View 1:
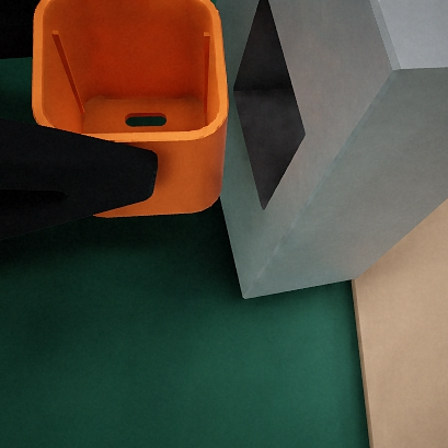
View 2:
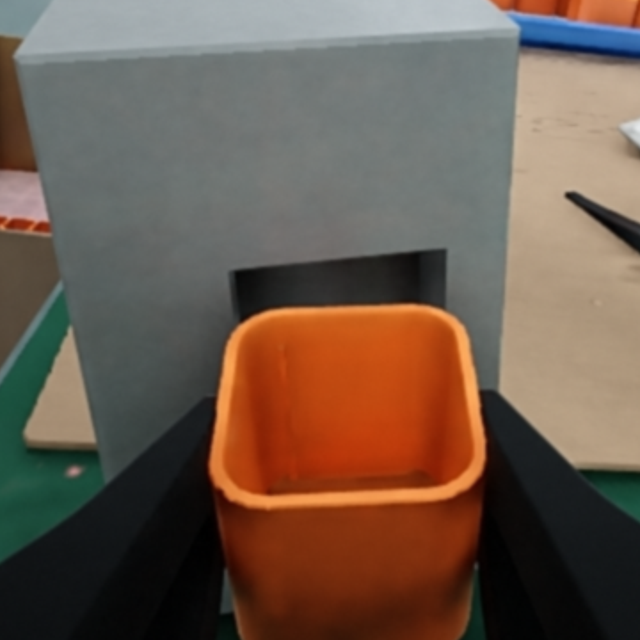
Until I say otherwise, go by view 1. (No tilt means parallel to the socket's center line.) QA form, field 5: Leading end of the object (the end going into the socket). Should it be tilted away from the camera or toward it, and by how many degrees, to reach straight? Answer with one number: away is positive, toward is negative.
9°

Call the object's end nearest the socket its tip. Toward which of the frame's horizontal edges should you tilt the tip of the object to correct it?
Toward the top edge

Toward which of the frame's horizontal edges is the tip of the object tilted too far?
Toward the bottom edge
